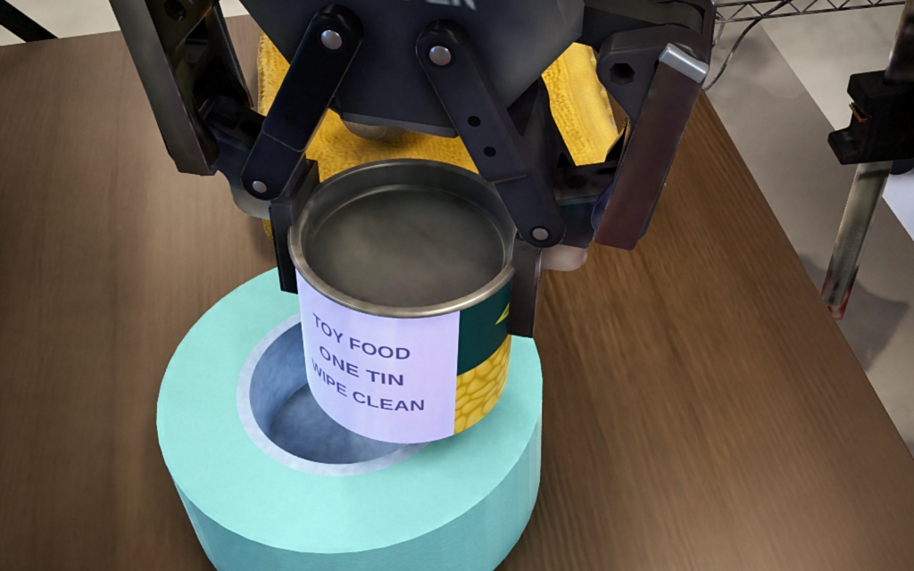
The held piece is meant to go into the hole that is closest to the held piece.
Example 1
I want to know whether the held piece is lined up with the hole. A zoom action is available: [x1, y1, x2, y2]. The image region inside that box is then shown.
[210, 51, 730, 571]
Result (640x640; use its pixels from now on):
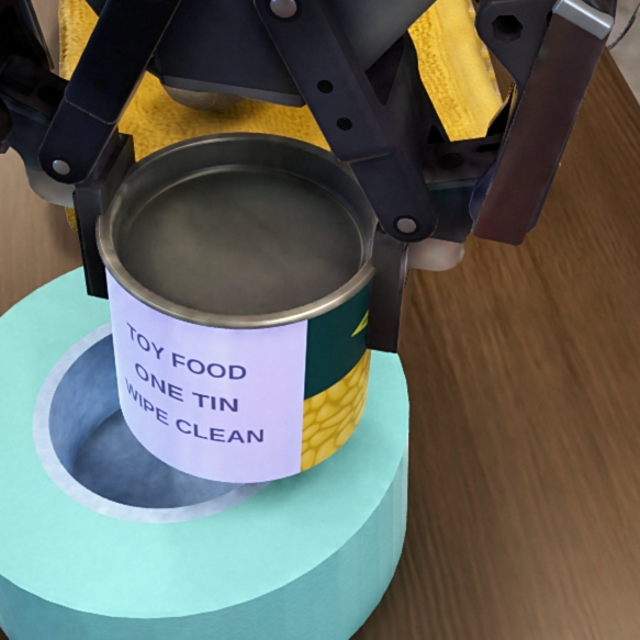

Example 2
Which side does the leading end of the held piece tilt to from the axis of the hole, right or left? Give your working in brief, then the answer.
Leading end at (243,384)
50 mm back along its center line: (243,240)
If it were straight, that would be at (226,244)
The difference has a component of 17.9 px right
At about 4.36 px/mm, that's 17.9 / 4.36 = 4.1 mm
Its back end leans asin(4.1 / 50) = 5° that way, so its leading end points left
Answer: Left

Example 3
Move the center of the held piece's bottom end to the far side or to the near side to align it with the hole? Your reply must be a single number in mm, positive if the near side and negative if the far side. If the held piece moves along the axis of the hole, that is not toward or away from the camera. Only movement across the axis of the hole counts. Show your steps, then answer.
Leading end at (243,384), hole at (172,405)
Gap along the axis ≈ 19.7 mm
Pushed straight in, it lands at (249,431)
Its miss has a component of 38.9 px to the near side
Scale that way ≈ 2.87 px/mm
Offset = 38.9 / 2.87 = 13.6 mm
Answer: -13.6
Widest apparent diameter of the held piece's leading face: 247 px
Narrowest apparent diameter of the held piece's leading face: 186 px
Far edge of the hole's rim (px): (160,317)
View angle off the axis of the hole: 40 deg
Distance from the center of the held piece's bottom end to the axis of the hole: 23.7 mm
